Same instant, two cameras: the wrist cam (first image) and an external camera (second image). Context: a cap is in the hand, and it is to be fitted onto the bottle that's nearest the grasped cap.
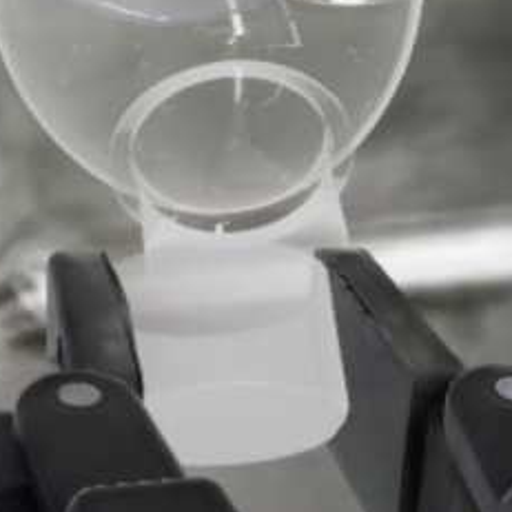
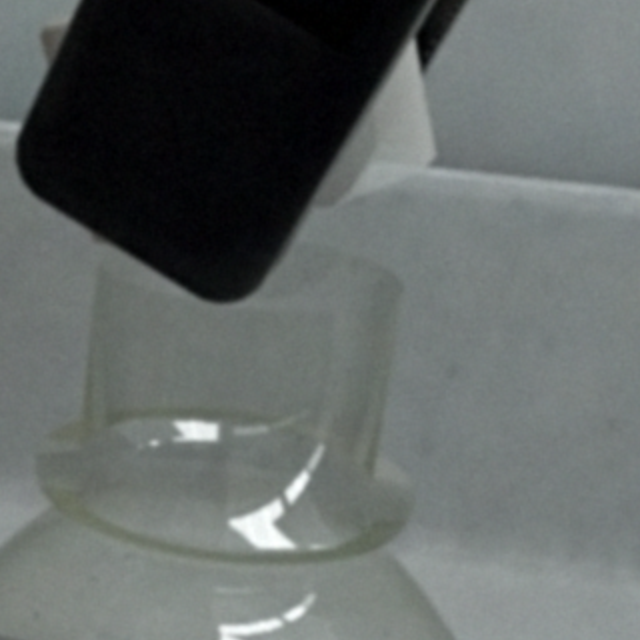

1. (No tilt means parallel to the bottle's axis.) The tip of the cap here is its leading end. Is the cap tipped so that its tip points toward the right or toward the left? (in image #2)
Its tip points toward the right.
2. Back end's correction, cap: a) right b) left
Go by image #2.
a
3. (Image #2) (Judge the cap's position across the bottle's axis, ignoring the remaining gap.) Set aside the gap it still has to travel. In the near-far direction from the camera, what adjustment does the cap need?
Move it nearer the camera.
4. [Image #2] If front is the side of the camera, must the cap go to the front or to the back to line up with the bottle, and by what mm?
To the front, 5 mm.
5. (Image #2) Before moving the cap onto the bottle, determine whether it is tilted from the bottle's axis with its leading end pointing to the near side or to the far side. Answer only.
Near side
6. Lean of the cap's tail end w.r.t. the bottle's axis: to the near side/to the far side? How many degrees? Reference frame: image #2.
2.0 degrees to the far side
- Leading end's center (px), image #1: [208, 291]
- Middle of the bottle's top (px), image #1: [231, 165]
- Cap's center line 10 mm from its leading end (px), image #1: [216, 367]
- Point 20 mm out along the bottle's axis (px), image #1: [249, 271]
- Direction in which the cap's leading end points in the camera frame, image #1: [-0.01, -0.85, 0.52]
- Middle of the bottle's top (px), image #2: [225, 464]
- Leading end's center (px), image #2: [260, 193]
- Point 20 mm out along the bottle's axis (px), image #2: [252, 238]
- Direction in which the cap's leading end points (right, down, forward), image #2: [0.25, 0.91, 0.32]
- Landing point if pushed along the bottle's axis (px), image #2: [230, 444]
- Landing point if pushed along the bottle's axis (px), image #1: [192, 170]
